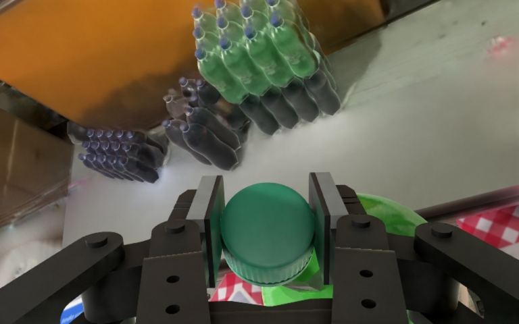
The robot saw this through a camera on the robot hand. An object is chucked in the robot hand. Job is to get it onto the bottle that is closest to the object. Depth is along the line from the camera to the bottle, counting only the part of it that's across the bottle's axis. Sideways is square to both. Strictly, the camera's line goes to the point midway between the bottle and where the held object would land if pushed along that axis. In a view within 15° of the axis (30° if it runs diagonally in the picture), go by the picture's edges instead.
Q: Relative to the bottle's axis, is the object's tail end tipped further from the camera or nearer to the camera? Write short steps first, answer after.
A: Leading end at [268, 241]
10 mm back along its center line: [267, 230]
If it were straight, that would be at [255, 234]
The difference has a component of 7.3 px nearer to the camera
At about 2.66 px/mm, that's 7.3 / 2.66 = 2.7 mm
Its tail end leans asin(2.7 / 10) = 16° that way, so its leading end points further from the camera
Answer: nearer

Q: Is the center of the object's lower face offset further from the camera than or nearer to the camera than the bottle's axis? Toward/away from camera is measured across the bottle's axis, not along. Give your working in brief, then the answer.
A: Leading end at [268, 241], bottle at [296, 251]
Gap along the axis ≈ 12.2 mm
Pushed straight on, it lands at [281, 249]
Its miss has a component of 13.8 px further from the camera
Scale that way ≈ 2.5 px/mm
Offset = 13.8 / 2.5 = 5.5 mm
Answer: further

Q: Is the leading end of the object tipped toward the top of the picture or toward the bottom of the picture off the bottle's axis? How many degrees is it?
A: 19 degrees down
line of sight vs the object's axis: 22 degrees
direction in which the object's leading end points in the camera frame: [0.03, 0.53, 0.85]
